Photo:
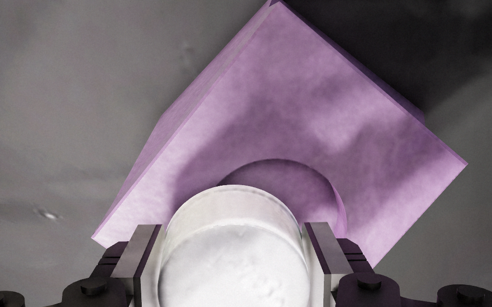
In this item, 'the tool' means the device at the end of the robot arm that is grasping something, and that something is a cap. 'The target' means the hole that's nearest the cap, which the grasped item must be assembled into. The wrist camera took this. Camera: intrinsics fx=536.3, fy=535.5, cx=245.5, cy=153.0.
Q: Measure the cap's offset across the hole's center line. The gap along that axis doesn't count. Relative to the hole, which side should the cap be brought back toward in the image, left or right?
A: Right
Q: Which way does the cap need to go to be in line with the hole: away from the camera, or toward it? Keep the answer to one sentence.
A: It needs to go toward the camera.
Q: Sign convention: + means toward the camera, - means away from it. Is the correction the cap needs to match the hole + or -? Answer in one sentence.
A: The correction is +.
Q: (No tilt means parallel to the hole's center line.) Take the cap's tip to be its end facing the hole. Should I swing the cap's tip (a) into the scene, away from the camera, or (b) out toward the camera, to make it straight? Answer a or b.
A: a
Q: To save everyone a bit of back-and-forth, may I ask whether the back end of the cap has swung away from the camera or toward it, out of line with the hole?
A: Away
